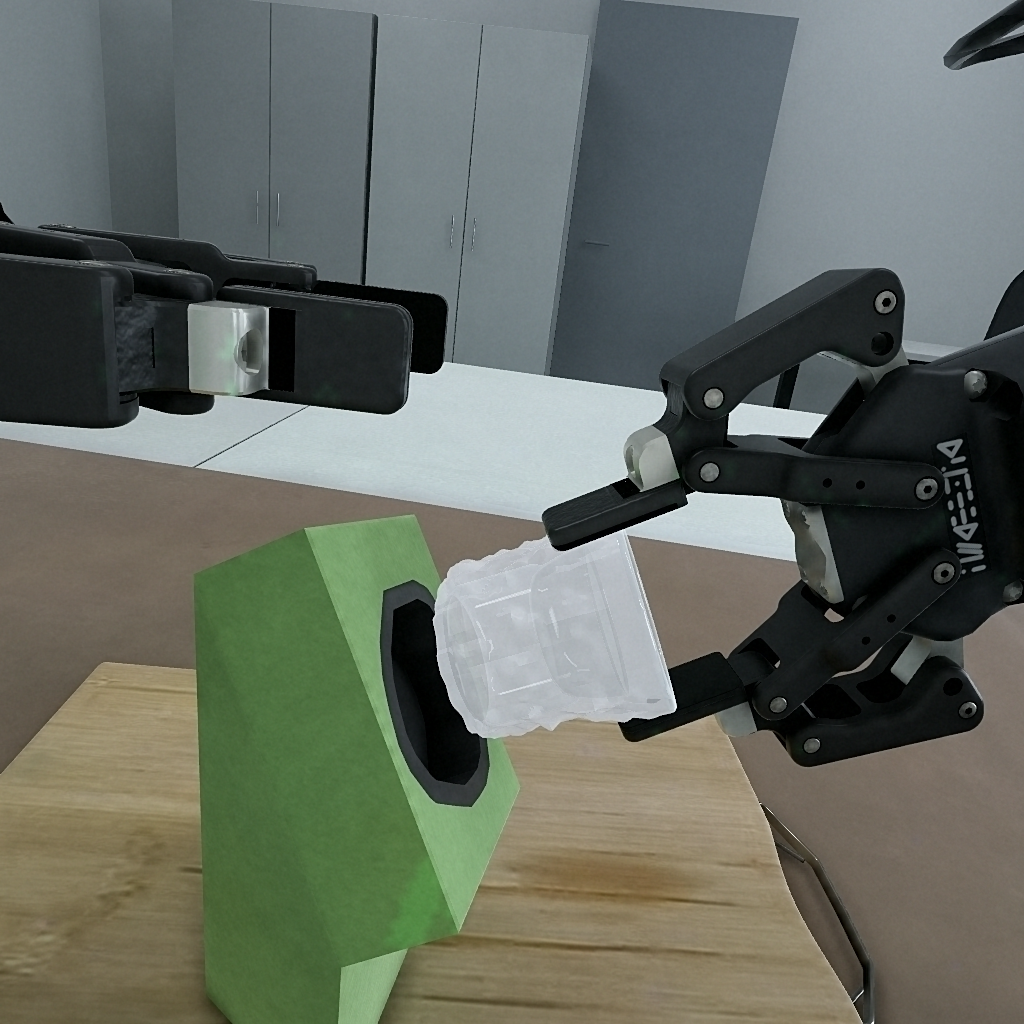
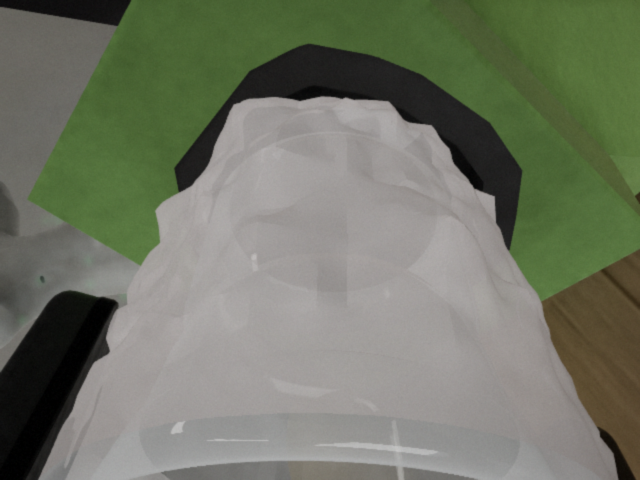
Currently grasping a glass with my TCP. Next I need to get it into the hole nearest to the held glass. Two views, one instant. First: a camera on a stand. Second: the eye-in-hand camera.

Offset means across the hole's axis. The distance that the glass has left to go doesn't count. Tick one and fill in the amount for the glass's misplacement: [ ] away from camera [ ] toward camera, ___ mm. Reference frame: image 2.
Toward camera, 8.5 mm
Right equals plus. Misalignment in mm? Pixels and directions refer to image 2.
-3.0 mm
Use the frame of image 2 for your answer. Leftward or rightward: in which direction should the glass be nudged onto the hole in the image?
Rightward
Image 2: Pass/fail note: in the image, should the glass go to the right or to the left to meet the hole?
To the right
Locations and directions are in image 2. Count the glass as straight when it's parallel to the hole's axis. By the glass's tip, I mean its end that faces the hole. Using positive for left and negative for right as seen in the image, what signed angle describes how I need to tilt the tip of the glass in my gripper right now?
-5°
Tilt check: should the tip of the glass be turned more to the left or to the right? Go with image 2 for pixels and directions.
right
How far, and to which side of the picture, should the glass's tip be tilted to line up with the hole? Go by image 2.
5° to the right
